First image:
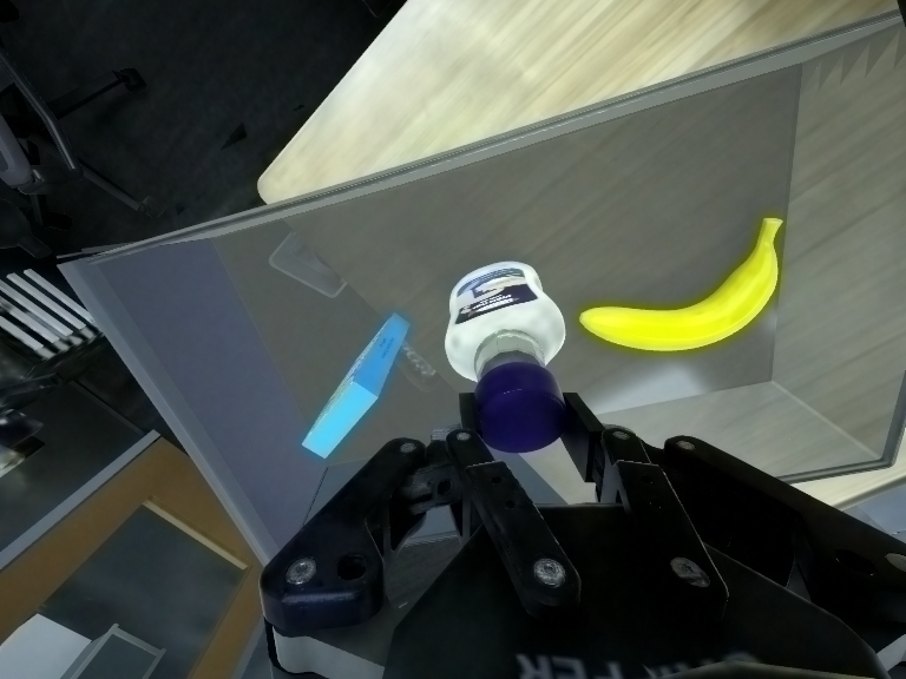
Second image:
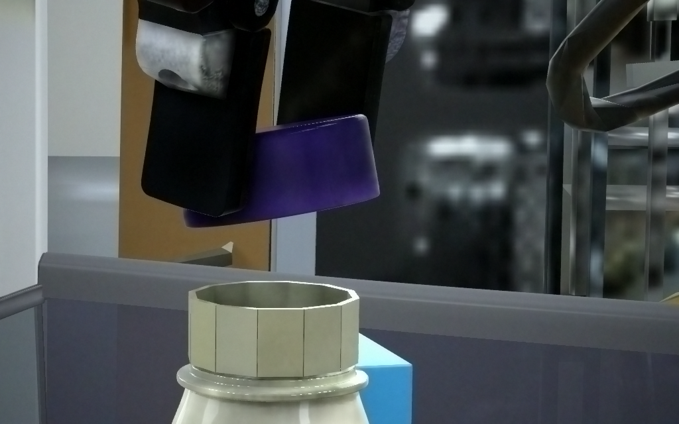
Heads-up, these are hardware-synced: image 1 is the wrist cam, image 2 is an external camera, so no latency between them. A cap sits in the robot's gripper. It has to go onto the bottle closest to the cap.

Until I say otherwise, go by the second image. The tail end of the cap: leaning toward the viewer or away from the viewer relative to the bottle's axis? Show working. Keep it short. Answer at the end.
Leading end at (283, 211)
10 mm back along its center line: (275, 164)
If it were straight, that would be at (284, 164)
The difference has a component of 0.4 px away from the viewer
At about 0.53 px/mm, that's 0.4 / 0.53 = 0.8 mm
Its tail end leans asin(0.8 / 10) = 5° that way, so its leading end points toward the viewer
Answer: away

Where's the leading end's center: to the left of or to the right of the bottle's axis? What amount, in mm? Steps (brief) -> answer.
Leading end at (283, 211), bottle at (273, 294)
Gap along the axis ≈ 17.7 mm
Pushed straight on, it lands at (282, 294)
Its miss has a component of 9.1 px to the right
Scale that way ≈ 4.74 px/mm
Offset = 9.1 / 4.74 = 1.9 mm
Answer: right, 1.9 mm

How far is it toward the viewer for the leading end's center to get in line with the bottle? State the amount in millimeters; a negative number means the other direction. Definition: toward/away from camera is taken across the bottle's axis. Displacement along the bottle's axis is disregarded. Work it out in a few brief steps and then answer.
The second image: leading end at (283, 211), bottle at (273, 294)
The first image: leading end at (515, 395), bottle at (512, 379)
Let g be the gap along the axis, d the offset away from the second image's camera, and s the offset to the right in the second image
s ≈ 1.9 mm
In the second image it looks 17.4 mm out along the axis: 0.99 g + 0.17 d = 17.4
In the first image it looks -0.1 mm across the axis (right is positive): -0.94 d - 0.35 s = -0.1
Solving: g = 17.7 mm, d = -0.6 mm
Answer: -0.6

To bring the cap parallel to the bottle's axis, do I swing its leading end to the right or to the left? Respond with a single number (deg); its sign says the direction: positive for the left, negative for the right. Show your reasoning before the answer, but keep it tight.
Leading end at (283, 211)
10 mm back along its center line: (275, 164)
If it were straight, that would be at (284, 164)
The difference has a component of 8.8 px to the left
At about 4.78 px/mm, that's 8.8 / 4.78 = 1.8 mm
Its tail end leans asin(1.8 / 10) = 10° that way, so its leading end points to the right
Answer: 10
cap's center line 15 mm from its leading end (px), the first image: (520, 420)
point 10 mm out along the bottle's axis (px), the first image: (514, 390)
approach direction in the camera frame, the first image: [0.04, -0.42, 0.91]
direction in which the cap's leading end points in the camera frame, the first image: [-0.01, -0.58, 0.81]
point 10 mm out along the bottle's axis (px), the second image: (273, 247)
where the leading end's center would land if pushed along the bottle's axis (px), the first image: (511, 376)
